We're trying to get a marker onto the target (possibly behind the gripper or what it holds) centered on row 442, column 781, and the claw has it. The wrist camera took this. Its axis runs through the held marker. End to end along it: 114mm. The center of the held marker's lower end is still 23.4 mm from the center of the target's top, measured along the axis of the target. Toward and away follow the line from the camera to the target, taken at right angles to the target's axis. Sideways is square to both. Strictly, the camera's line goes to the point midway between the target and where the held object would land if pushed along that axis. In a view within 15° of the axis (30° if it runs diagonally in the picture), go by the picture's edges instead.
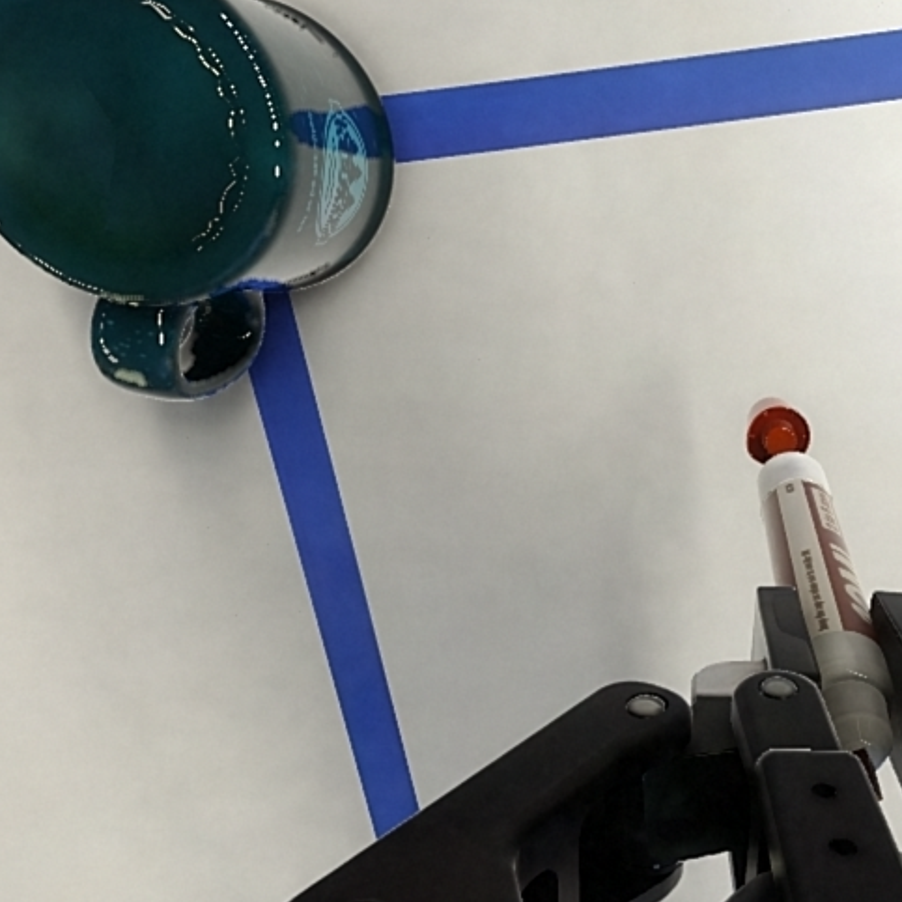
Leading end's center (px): (790, 483)
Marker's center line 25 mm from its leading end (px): (801, 527)
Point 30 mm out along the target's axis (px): (794, 471)
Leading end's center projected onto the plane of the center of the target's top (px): (780, 460)
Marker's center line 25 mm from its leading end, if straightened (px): (803, 514)
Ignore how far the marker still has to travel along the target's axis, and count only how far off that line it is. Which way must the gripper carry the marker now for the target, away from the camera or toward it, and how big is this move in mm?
Toward the camera, 5 mm.
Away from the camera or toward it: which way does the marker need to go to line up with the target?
toward
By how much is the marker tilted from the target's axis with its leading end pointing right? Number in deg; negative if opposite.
4
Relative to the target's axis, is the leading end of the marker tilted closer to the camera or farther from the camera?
Closer
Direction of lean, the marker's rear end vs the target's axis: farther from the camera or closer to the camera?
Farther
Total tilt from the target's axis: 8°
